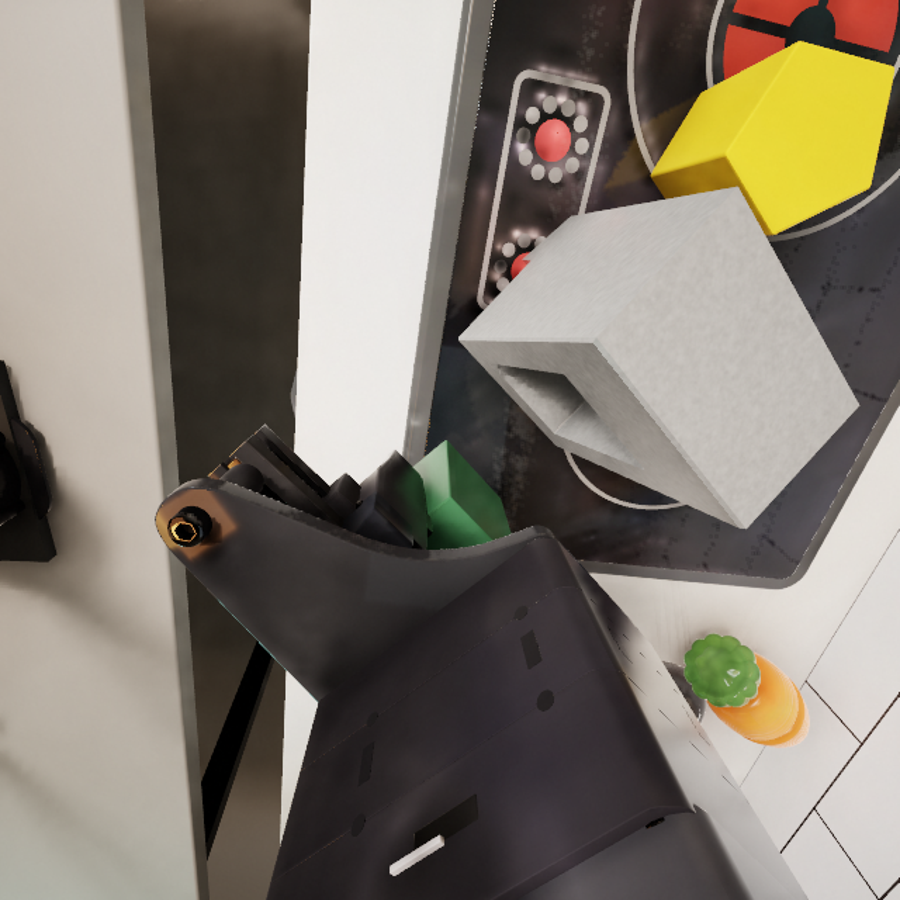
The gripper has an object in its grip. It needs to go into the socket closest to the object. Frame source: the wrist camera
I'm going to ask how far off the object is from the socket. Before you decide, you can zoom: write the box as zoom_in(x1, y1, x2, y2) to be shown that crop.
zoom_in(380, 300, 710, 630)
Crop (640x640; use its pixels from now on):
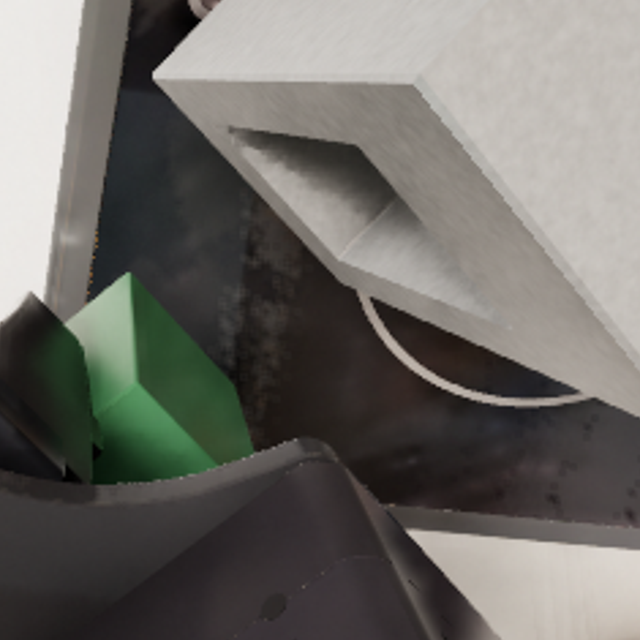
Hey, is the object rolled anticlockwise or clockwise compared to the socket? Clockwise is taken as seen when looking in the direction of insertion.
anticlockwise
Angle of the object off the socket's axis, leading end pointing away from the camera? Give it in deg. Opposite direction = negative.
-12
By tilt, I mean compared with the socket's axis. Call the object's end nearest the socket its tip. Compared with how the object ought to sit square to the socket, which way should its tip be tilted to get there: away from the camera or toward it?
Away from the camera
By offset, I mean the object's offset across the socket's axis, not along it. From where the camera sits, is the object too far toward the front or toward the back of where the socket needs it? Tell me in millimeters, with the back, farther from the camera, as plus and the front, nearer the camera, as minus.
+3.4 mm
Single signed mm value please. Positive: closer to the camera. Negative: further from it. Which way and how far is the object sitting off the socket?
-3.4
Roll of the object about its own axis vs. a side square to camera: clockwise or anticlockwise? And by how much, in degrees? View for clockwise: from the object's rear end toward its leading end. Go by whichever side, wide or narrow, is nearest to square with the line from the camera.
24° clockwise
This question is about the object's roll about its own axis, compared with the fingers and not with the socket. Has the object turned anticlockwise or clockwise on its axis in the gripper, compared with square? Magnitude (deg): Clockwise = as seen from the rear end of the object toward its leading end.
0°
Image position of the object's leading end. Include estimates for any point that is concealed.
(195, 384)
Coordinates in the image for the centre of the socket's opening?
(345, 214)
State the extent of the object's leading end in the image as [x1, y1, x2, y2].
[129, 269, 278, 528]
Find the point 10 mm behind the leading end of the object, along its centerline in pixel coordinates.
(138, 427)
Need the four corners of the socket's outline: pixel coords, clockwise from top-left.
(214, 123), (356, 144), (514, 330), (338, 260)
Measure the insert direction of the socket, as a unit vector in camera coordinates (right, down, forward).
[0.68, -0.73, 0.02]
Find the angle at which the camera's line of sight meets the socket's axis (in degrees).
77
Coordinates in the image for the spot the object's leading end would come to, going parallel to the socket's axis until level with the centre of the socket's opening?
(345, 222)
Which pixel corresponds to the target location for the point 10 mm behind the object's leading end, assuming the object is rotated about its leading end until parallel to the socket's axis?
(144, 438)
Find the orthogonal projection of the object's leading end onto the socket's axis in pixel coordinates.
(190, 380)
